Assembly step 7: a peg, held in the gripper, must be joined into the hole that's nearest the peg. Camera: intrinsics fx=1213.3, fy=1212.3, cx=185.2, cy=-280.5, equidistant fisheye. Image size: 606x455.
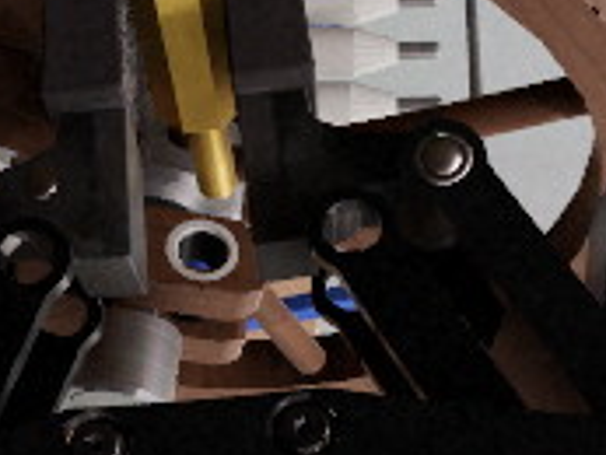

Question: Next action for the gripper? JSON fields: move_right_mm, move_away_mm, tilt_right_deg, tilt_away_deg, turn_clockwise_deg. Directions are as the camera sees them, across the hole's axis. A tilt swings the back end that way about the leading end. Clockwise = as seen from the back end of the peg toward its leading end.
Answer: {"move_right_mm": -0.2, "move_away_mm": -7.6, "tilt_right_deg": 11, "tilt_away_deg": 5, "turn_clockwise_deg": 0}
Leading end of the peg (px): [217, 185]
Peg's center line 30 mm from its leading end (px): [190, 44]
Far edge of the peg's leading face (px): [220, 169]
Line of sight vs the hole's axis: 31 degrees
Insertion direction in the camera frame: [-0.09, 0.82, 0.57]
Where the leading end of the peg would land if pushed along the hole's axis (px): [214, 201]
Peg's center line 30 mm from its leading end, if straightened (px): [247, 34]
